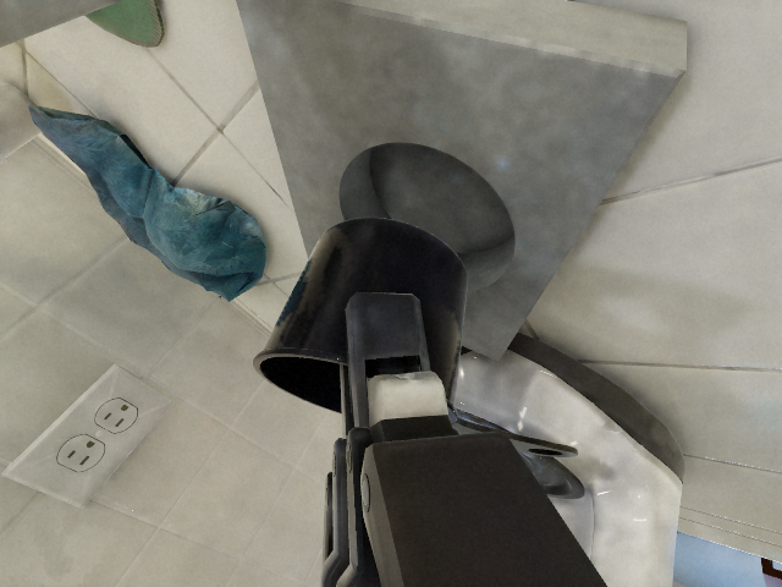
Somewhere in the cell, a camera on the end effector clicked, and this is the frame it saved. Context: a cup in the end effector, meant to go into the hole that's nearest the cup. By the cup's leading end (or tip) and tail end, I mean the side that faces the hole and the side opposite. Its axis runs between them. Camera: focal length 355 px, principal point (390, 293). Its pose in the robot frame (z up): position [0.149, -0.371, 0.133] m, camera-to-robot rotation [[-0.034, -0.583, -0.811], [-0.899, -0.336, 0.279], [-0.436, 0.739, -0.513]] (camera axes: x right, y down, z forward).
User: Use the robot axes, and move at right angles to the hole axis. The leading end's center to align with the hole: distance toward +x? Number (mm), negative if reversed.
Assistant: 20
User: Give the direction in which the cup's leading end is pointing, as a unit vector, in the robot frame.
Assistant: [0.07, 0.21, -0.98]
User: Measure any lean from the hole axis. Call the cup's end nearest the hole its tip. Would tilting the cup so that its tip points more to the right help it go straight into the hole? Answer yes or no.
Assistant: yes
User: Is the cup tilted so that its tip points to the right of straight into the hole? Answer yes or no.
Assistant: no
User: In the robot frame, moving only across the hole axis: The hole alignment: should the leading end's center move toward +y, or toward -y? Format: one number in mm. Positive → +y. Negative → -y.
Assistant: -10
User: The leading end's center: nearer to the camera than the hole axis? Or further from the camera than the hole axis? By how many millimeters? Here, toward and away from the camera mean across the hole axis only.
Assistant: further, 22 mm
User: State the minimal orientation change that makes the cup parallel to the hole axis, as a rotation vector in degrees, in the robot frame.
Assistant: [-12, 4, 0]
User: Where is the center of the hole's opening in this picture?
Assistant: (419, 230)
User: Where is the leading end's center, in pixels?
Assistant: (391, 268)
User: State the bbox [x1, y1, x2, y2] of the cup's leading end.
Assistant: [321, 214, 466, 307]
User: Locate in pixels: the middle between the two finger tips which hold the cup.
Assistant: (377, 310)
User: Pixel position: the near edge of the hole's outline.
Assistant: (462, 161)
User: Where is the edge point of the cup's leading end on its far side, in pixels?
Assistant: (373, 299)
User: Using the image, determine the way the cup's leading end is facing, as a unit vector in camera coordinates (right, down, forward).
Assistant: [0.24, -0.83, 0.50]
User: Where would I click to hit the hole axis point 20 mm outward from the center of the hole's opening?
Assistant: (399, 263)
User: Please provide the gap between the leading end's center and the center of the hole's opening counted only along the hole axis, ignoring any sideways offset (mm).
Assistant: 9 mm
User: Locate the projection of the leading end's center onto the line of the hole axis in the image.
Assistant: (411, 244)
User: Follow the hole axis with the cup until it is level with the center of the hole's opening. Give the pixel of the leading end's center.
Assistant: (399, 255)
